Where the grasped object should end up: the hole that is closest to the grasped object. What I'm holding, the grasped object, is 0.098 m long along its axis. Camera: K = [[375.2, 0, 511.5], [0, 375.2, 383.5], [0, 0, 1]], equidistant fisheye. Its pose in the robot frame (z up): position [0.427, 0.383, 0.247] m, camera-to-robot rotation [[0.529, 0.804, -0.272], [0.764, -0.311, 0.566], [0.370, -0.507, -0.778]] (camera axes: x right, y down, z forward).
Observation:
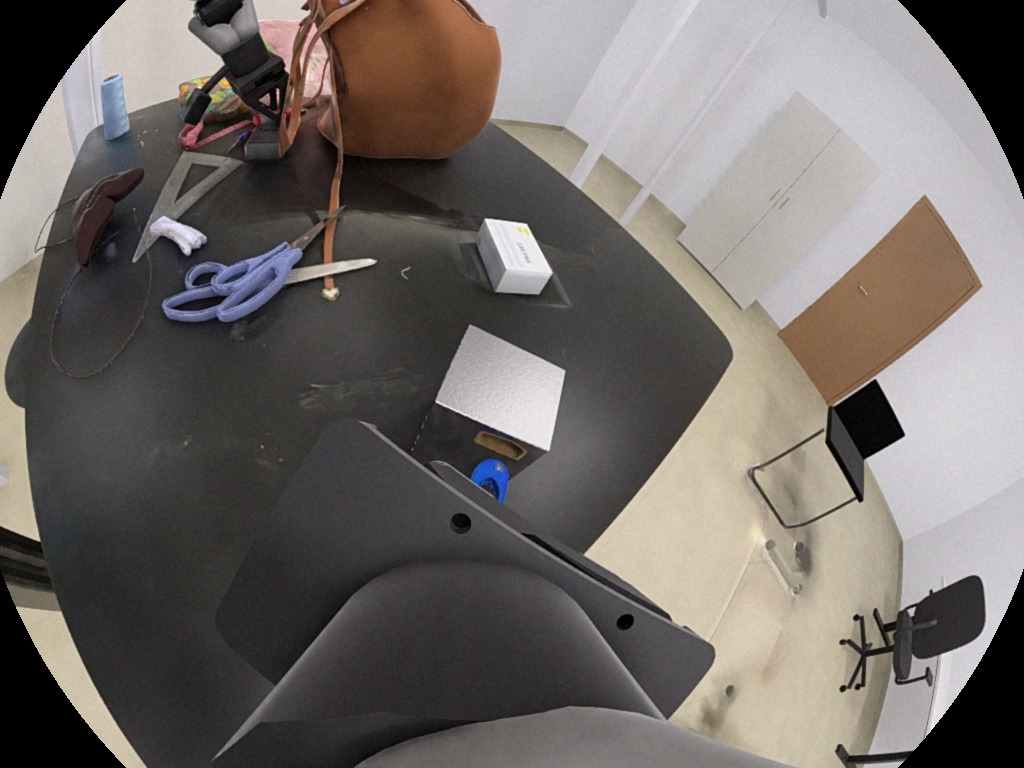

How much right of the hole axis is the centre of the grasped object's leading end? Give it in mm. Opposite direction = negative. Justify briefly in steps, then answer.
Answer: Leading end at (495, 462), hole at (501, 445)
Gap along the axis ≈ 10.6 mm
Pushed straight in, it lands at (500, 445)
Its miss has a component of 0.5 px left
Scale that way ≈ 1.9 px/mm
Offset = 0.5 / 1.9 = 0.3 mm
Answer: -0.3

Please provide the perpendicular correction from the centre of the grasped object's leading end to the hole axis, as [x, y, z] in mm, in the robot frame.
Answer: [0.2, 0.2, 0.0]

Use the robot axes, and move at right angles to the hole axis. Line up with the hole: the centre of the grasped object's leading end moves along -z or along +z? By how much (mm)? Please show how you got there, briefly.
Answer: Move right ≈ 0.3 mm, along [0.74, 0.64, 0.23]
Move farther from the camera ≈ 0.0 mm, along [0.17, 0.15, -0.97]
z: 0.3 × 0.23 + 0.0 × -0.97 = 0.1 mm
Answer: 0.1 mm +z

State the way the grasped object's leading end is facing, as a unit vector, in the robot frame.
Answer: [-0.63, 0.77, -0.06]

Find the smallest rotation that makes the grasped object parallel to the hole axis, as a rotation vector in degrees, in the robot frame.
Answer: [3, 2, 1]
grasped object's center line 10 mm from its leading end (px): (490, 479)
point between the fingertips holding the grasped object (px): (469, 554)
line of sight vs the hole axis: 62°
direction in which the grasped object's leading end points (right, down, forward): [0.23, -0.72, 0.66]
